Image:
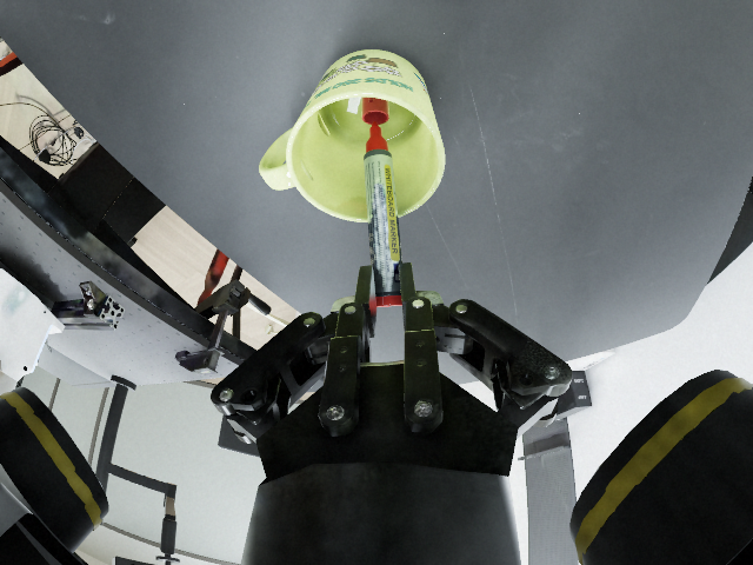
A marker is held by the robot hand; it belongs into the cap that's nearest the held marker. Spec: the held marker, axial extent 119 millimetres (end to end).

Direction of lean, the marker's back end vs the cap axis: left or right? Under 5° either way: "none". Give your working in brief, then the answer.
Leading end at (374, 121)
50 mm back along its center line: (380, 189)
If it were straight, that would be at (376, 190)
The difference has a component of 4.6 px right
At about 1.67 px/mm, that's 4.6 / 1.67 = 2.8 mm
Its back end leans asin(2.8 / 50) = 3° that way, so its leading end points left
=> none
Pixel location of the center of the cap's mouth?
(375, 118)
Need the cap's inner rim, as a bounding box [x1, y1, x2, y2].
[363, 111, 387, 124]
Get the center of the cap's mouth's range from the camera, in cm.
22.0 cm
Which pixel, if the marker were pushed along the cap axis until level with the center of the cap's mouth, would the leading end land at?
(374, 119)
